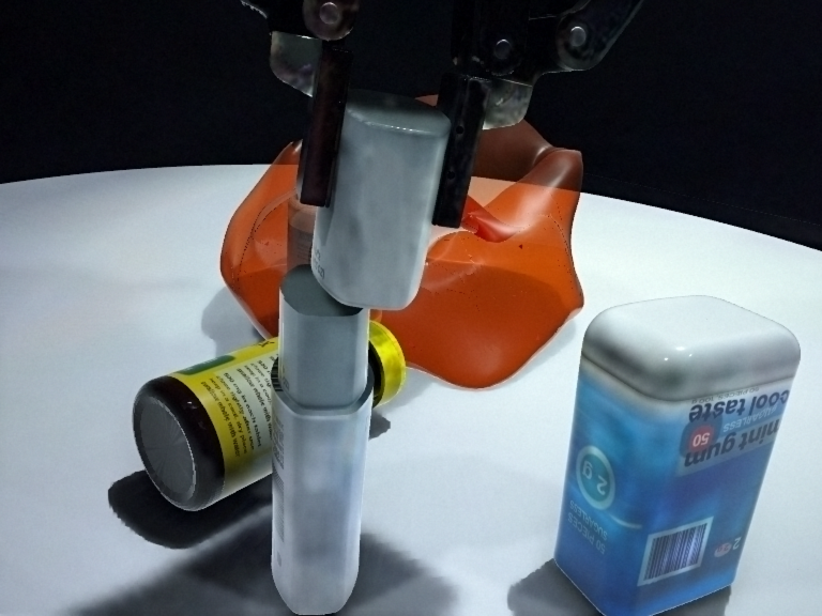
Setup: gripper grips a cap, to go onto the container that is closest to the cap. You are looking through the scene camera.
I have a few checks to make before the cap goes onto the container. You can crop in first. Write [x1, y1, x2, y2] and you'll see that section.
[220, 30, 600, 410]
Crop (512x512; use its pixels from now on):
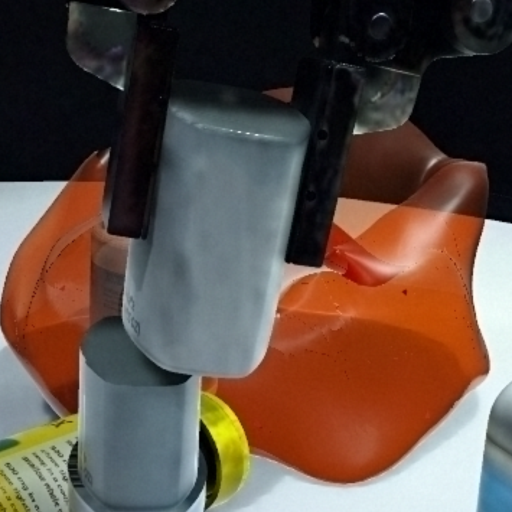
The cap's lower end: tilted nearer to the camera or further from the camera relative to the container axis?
further
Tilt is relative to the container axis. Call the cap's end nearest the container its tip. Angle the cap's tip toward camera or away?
toward
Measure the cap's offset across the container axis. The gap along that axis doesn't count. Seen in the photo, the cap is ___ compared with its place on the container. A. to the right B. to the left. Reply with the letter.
A
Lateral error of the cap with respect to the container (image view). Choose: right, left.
Right
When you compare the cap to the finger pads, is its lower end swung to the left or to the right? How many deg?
right, 2°
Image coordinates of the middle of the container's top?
x=142, y=346
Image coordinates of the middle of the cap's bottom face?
x=195, y=324
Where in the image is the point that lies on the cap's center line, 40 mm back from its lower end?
x=227, y=134
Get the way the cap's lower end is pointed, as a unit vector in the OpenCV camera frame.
[-0.18, 0.88, 0.44]
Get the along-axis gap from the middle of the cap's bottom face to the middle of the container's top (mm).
5 mm
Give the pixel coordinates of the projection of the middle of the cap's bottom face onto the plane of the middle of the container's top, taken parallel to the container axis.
x=193, y=348
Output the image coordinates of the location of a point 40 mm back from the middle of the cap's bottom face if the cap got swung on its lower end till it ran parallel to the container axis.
x=207, y=129
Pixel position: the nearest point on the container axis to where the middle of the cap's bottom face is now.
x=143, y=322
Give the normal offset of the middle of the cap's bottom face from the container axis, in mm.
11 mm
